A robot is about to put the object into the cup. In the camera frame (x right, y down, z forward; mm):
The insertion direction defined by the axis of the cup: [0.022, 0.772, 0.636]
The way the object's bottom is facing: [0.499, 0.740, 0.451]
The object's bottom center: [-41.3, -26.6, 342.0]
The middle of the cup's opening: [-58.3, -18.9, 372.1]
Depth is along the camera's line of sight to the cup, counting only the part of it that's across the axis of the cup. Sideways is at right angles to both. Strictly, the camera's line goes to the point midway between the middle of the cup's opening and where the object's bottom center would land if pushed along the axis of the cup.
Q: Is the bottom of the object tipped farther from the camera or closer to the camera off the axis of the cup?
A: closer
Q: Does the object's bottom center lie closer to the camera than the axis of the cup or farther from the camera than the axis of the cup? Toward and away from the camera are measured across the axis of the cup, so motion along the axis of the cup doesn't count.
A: closer
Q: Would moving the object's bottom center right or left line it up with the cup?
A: left
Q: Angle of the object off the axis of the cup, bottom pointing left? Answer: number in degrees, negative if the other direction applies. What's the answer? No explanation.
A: -27
